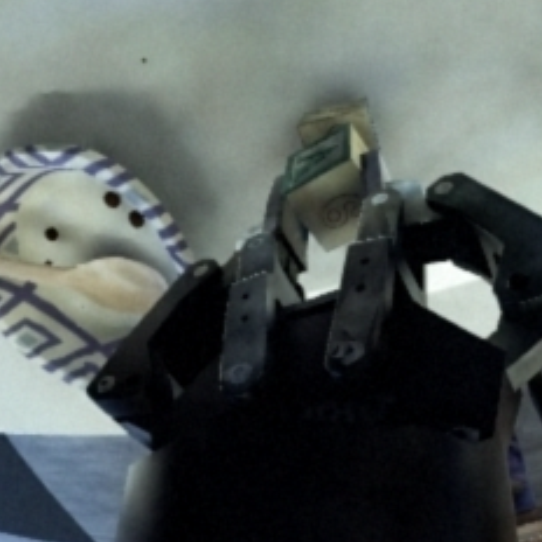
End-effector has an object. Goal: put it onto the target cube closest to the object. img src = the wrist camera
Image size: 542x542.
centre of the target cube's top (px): [341, 150]
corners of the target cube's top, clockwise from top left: [296, 124], [367, 106], [386, 176], [316, 193]
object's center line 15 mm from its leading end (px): [337, 186]
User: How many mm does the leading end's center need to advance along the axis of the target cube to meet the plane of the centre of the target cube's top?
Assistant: Unclear at this size: about 0 to 17 mm. A closer look would help.
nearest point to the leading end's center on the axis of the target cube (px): [340, 154]
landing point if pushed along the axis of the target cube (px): [338, 164]
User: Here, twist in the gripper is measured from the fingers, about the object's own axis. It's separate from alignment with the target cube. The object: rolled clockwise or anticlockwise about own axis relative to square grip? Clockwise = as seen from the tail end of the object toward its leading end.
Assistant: anticlockwise
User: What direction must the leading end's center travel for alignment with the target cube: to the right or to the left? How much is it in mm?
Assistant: 0.2 mm right
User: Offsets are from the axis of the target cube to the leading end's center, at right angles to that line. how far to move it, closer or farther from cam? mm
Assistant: closer, 5.8 mm
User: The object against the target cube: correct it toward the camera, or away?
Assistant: toward the camera
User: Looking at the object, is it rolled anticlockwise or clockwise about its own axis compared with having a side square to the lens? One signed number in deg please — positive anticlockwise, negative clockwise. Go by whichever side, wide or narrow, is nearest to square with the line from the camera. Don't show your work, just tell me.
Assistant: 34.1
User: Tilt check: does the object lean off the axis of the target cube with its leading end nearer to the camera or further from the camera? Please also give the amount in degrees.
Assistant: 11.3° nearer
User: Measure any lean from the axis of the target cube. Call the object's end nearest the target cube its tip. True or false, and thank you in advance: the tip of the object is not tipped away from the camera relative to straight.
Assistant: True
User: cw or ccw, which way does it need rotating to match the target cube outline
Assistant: cw
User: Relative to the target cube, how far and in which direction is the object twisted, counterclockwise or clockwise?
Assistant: It's twisted 16.2° counterclockwise.
